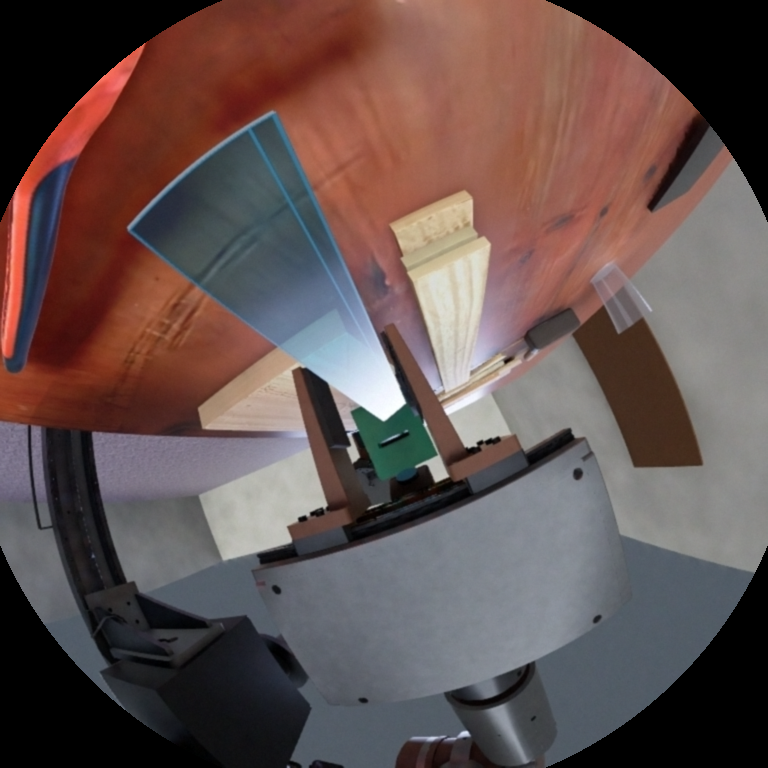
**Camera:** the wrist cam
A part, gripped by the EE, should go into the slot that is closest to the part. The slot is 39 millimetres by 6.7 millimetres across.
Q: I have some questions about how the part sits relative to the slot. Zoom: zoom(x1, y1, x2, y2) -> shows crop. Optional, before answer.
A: zoom(340, 370, 440, 470)
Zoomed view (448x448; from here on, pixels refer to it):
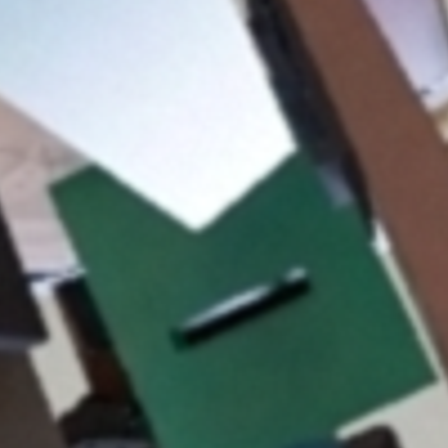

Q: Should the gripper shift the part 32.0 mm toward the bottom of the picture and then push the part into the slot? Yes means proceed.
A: No. Turn the part 15° clockwise, as seen from its back end. Then make that move, and guide it straight in.

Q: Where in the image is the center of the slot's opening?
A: (239, 311)

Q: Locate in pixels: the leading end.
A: (244, 187)

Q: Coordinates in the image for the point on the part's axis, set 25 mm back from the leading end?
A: (233, 174)

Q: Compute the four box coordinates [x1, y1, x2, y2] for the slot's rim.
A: [166, 267, 313, 353]

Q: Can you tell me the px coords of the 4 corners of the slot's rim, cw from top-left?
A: (166, 330), (302, 267), (313, 290), (177, 353)

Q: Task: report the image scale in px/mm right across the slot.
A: 3.8

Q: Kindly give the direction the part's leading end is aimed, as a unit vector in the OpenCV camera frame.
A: [0.14, 0.22, 0.96]

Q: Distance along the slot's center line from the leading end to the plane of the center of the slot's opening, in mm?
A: Unclear from nearly end-on: about 0 to 11 mm. A side view would settle it.

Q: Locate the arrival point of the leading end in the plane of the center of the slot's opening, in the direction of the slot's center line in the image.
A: (245, 188)

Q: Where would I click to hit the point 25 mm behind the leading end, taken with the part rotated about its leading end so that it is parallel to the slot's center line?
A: (232, 174)
